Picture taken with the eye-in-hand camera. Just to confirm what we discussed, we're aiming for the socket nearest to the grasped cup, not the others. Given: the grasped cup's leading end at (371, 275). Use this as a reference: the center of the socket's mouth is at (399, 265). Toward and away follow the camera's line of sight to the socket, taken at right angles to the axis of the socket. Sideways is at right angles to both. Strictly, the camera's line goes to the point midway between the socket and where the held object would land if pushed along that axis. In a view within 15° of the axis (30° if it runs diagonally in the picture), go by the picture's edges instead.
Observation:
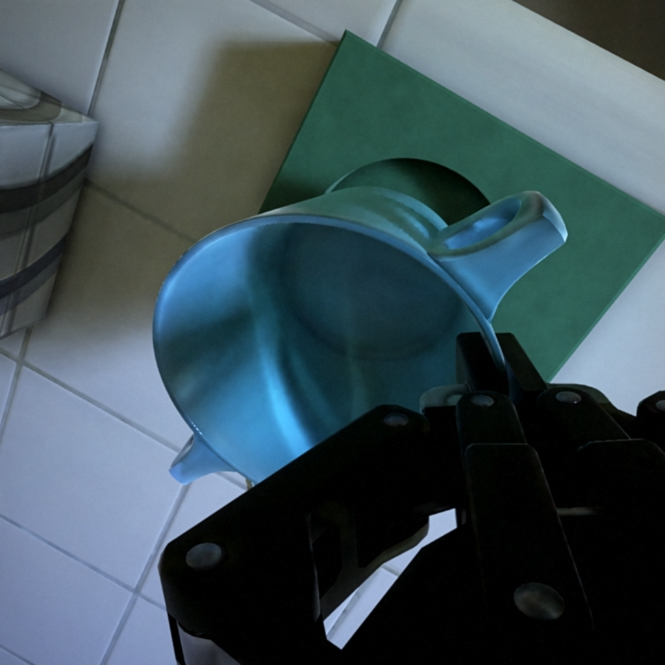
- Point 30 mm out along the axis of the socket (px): (388, 286)
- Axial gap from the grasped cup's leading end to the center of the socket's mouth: 15.3 mm

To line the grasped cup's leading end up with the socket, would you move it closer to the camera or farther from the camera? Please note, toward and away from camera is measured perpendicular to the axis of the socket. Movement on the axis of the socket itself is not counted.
Closer

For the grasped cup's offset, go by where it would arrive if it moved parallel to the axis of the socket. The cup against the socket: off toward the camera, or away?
away

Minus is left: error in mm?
-7.0 mm

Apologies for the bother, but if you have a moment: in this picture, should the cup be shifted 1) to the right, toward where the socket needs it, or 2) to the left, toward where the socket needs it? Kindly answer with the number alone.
1
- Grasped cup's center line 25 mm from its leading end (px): (354, 311)
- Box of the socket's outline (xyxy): [299, 158, 507, 361]

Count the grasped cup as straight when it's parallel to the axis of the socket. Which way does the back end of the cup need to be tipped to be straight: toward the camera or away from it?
The back end needs to be tipped toward the camera.

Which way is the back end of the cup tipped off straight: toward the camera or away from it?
The back end is tipped away from the camera.
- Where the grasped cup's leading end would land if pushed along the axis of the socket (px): (378, 264)
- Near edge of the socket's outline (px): (454, 170)
